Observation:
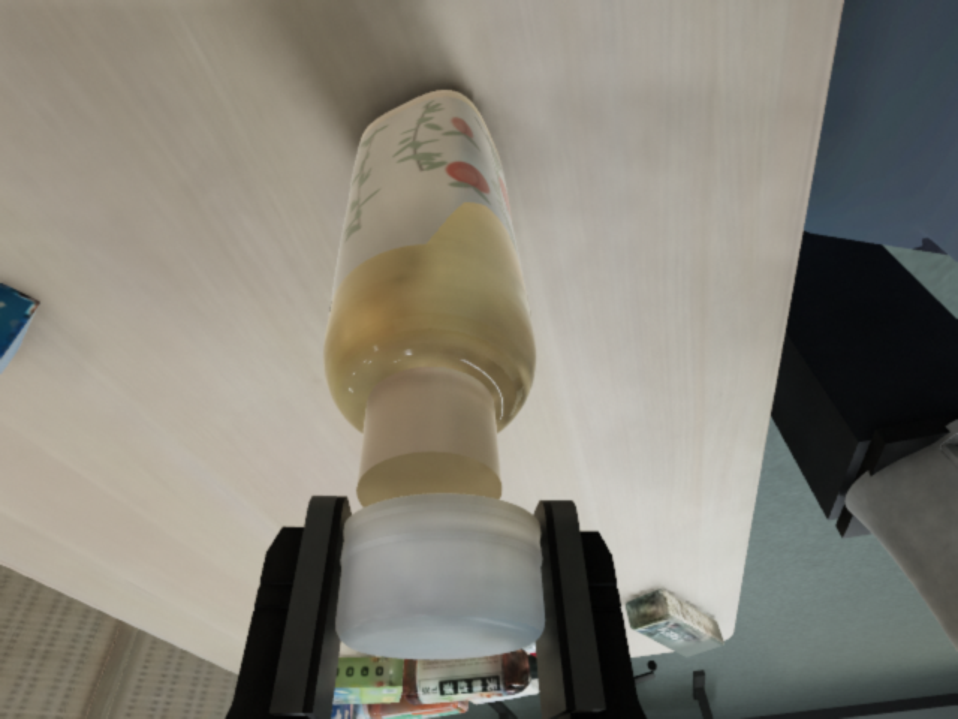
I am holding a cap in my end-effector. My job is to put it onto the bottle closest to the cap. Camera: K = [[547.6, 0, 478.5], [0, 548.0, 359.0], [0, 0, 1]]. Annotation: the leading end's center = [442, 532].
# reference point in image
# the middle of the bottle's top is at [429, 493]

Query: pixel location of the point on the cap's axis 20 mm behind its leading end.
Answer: [441, 637]

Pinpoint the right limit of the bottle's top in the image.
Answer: [502, 492]

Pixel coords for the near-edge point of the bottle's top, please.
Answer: [429, 451]

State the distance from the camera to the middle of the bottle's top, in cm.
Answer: 13.8 cm

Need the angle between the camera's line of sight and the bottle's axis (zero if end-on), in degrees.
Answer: 59 deg

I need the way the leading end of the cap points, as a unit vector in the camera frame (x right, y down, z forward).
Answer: [-0.03, -0.80, 0.60]

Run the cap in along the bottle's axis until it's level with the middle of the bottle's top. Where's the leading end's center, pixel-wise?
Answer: [442, 470]

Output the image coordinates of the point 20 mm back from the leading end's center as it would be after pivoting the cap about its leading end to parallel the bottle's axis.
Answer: [443, 633]

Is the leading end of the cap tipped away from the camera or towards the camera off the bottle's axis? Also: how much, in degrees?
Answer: Towards, 8 deg

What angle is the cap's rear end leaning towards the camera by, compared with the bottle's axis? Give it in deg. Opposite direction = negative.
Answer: -8

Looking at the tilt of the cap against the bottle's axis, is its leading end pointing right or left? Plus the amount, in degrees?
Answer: Right, 1 deg

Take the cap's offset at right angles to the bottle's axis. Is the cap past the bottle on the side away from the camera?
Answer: No
